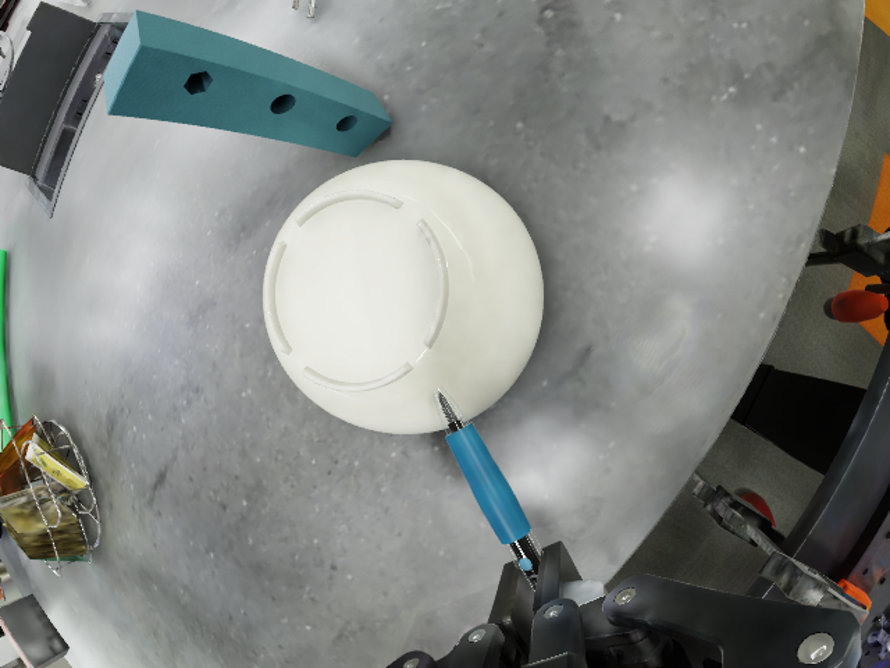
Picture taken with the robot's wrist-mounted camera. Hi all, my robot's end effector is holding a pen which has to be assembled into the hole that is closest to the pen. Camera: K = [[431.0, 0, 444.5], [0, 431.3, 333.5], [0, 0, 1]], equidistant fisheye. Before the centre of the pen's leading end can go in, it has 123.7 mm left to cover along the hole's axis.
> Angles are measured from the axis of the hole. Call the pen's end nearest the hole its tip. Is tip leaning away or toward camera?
away
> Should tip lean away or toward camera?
toward
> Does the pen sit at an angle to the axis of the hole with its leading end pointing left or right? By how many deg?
right, 1 deg
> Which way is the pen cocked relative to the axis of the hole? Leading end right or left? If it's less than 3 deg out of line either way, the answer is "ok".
ok
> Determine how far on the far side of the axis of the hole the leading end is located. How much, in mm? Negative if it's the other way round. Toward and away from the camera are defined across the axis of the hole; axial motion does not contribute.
+2
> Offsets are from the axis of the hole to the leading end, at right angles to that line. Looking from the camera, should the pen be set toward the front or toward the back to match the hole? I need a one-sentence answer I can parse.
It should be set toward the front.
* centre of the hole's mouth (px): (283, 104)
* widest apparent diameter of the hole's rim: 27 px
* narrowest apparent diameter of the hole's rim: 17 px
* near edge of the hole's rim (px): (279, 96)
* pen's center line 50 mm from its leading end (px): (510, 524)
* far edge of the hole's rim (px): (286, 111)
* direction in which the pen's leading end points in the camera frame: [-0.47, -0.87, 0.16]
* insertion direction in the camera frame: [-0.48, -0.87, 0.09]
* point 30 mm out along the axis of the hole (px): (309, 157)
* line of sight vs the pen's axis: 87 deg
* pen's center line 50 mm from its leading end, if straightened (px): (510, 520)
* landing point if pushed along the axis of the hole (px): (288, 104)
